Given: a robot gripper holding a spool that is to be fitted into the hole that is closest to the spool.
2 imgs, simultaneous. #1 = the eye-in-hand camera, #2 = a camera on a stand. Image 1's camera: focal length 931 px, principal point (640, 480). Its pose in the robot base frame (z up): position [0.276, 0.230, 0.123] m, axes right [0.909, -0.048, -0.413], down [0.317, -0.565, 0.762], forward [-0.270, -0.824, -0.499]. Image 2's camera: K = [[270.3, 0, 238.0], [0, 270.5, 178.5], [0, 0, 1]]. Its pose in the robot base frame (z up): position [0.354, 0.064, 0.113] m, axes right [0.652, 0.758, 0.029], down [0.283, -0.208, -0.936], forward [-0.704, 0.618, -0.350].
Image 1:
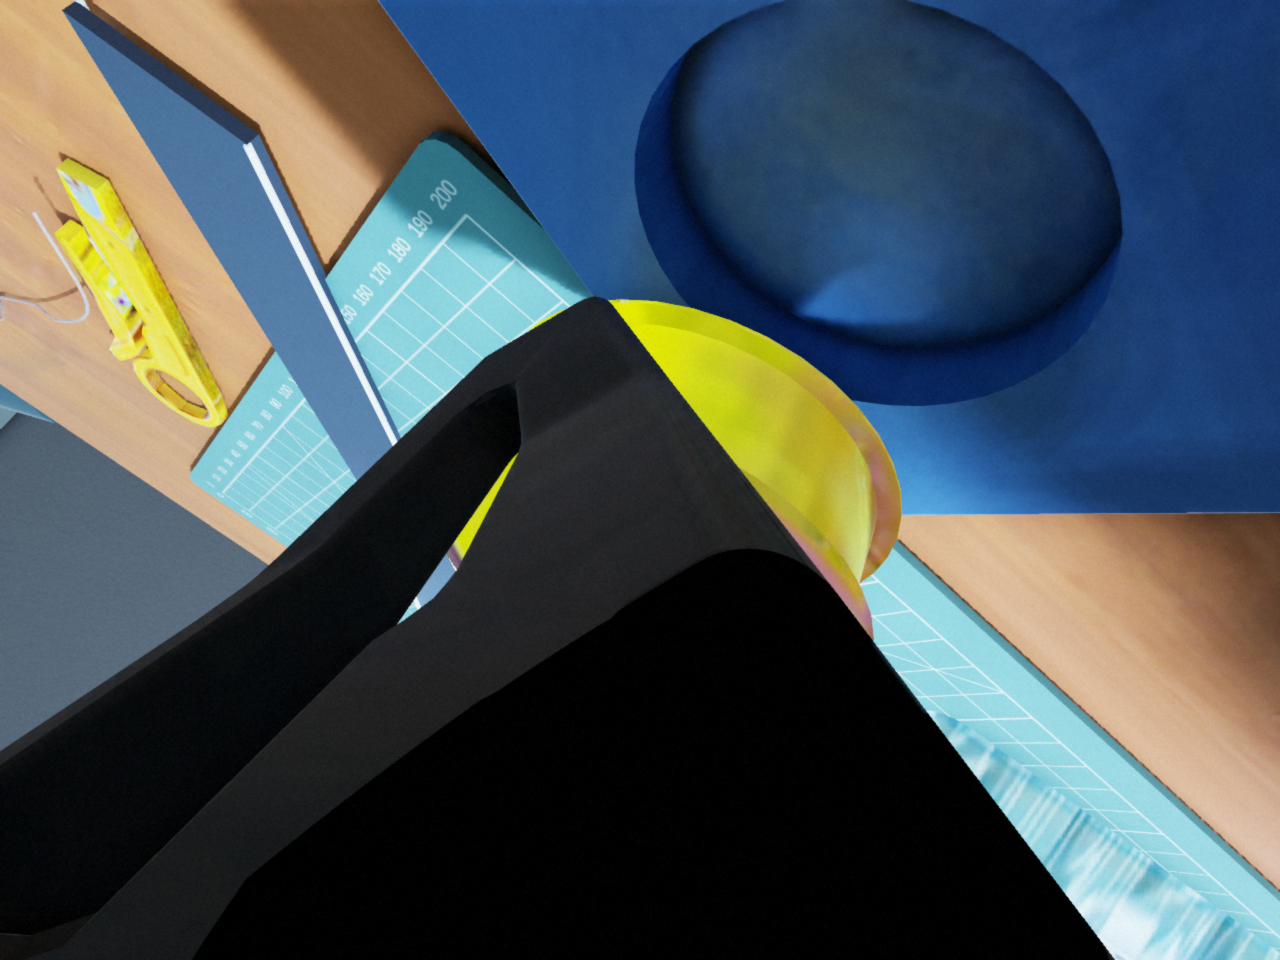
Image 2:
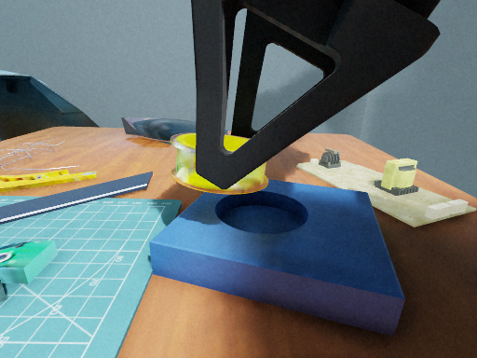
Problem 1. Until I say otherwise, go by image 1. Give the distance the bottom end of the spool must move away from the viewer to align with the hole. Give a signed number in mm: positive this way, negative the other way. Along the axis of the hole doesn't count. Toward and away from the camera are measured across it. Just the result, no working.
-22.4

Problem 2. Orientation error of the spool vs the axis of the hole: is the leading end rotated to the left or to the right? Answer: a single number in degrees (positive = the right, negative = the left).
-1
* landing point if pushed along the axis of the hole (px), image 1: (753, 345)
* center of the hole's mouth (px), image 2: (261, 208)

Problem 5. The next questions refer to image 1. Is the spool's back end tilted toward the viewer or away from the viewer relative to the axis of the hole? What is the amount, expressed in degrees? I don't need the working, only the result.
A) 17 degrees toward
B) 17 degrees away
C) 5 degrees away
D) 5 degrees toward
D

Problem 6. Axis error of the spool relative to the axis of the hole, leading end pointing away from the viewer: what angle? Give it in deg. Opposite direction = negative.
5
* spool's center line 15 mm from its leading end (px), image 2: (223, 146)
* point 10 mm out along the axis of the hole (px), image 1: (823, 301)
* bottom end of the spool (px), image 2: (220, 175)
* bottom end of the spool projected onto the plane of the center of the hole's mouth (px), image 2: (220, 212)
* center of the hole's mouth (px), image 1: (853, 237)
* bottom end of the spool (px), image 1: (688, 471)
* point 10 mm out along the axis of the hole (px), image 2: (262, 192)

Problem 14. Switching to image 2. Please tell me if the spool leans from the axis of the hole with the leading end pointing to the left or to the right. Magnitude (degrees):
left, 5 degrees

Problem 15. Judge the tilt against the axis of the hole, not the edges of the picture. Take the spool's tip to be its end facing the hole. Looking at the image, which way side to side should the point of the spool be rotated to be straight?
Right
